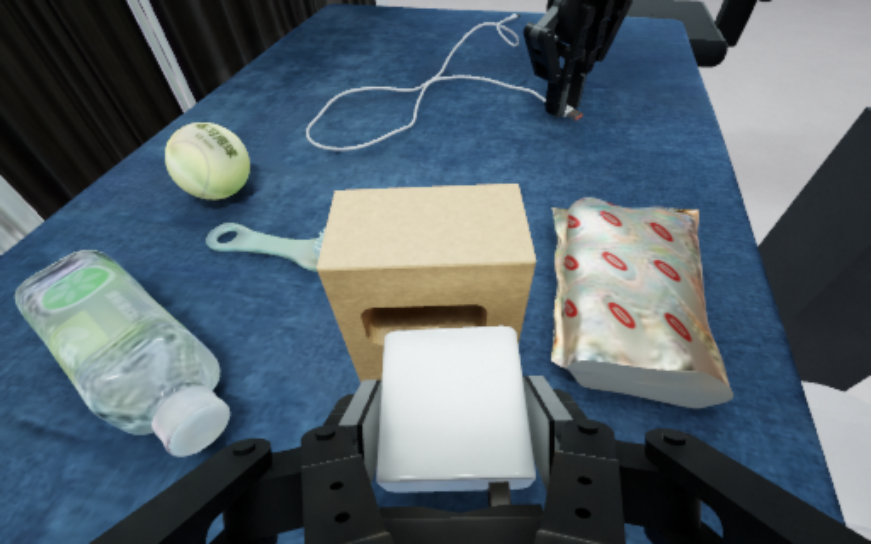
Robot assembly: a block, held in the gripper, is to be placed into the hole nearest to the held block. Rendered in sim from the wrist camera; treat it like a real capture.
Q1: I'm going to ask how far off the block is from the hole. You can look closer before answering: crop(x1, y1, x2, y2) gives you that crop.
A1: crop(320, 234, 630, 544)
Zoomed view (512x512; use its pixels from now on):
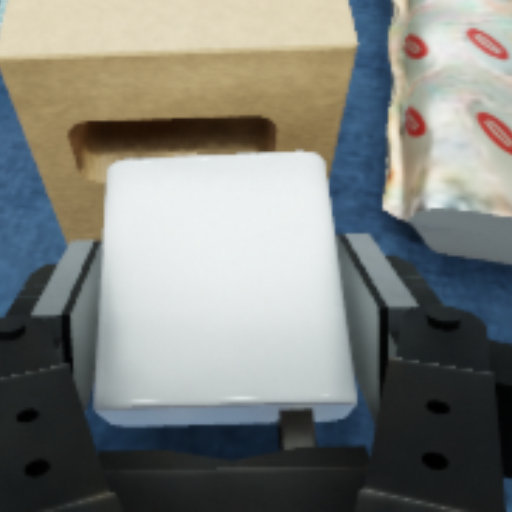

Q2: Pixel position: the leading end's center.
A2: [216, 178]

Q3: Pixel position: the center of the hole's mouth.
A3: [174, 151]

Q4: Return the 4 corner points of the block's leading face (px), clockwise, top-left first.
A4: [102, 158], [326, 148], [317, 196], [121, 205]

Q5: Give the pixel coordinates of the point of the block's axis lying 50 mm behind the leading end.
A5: [225, 411]

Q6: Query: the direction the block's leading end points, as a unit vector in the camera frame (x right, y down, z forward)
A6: [-0.02, -0.82, 0.57]

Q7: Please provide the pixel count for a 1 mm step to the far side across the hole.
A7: 2.2

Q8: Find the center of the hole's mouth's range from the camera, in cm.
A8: 17.3 cm

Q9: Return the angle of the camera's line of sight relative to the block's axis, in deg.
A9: 65°

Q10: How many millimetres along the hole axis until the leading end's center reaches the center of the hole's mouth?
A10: 9.3 mm

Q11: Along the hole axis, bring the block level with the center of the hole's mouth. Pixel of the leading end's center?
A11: [215, 146]

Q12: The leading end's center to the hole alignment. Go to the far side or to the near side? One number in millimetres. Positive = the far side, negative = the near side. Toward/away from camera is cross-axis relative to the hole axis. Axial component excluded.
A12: 2.0

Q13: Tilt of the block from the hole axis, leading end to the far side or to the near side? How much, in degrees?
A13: near side, 7°

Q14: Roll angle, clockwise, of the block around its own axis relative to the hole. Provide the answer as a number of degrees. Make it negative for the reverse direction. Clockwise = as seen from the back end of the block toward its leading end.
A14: -2

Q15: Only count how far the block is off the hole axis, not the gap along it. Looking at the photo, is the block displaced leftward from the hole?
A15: No

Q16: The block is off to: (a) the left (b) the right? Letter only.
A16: b

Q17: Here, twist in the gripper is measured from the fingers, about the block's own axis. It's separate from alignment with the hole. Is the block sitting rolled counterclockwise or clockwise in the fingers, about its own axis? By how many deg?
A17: counterclockwise, 2°

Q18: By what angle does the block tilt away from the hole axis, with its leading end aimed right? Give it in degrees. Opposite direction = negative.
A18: 0

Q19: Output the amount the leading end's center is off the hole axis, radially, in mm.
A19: 10.4 mm
